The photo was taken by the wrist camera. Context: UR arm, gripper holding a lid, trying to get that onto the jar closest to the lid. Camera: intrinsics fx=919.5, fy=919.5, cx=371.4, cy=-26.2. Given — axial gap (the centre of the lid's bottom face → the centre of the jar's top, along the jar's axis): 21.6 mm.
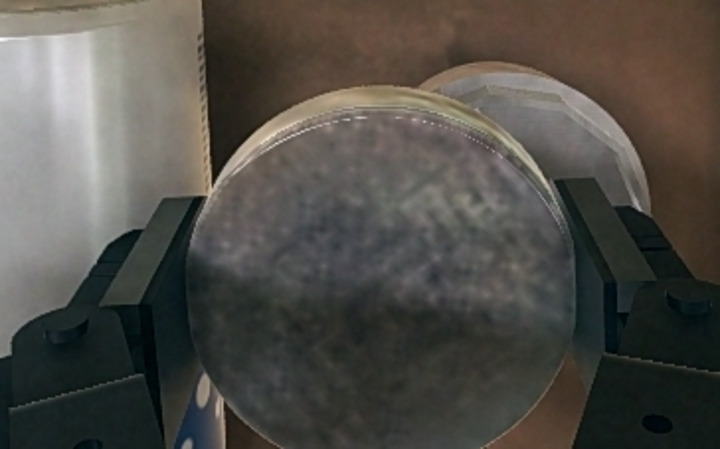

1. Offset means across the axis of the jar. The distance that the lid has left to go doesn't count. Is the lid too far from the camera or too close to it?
Too close to the camera, by 7.0 mm.

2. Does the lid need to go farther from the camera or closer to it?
Farther from the camera, by 7.0 mm.

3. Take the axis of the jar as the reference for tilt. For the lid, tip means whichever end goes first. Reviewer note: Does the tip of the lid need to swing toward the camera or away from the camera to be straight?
The tip needs to swing 4° away from the camera.

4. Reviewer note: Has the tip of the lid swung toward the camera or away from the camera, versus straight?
The tip has swung 4° toward the camera.
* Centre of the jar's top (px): (509, 233)
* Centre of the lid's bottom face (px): (381, 260)
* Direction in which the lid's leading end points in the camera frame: [0.01, -0.16, 0.99]
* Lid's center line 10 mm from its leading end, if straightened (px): (380, 288)
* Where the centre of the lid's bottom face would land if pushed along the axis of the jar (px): (383, 211)
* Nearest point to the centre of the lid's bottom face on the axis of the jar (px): (526, 285)
